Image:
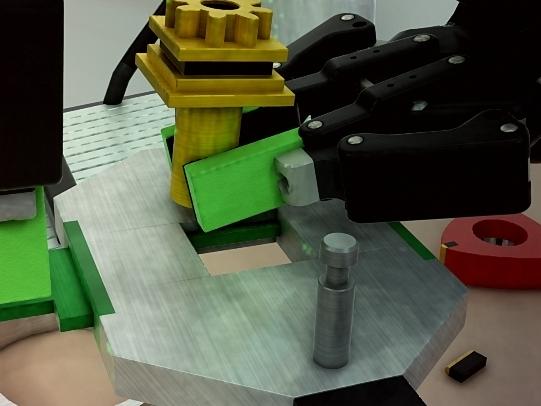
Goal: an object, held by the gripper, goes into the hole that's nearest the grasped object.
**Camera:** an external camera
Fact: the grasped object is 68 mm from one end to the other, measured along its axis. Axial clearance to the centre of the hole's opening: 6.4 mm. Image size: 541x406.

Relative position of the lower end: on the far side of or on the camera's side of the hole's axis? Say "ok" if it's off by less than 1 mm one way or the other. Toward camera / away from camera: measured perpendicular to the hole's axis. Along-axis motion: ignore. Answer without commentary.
far side
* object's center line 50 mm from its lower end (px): [214, 58]
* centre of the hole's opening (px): [246, 239]
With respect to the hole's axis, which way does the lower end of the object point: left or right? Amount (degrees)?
left, 5.0 deg
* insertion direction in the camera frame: [-0.04, 0.89, 0.45]
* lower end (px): [200, 196]
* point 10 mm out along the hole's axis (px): [247, 213]
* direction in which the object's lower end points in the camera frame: [-0.12, 0.90, 0.43]
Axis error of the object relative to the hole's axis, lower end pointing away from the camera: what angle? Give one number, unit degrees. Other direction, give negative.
-1.4
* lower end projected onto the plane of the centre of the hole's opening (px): [200, 212]
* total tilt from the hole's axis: 5.2 deg
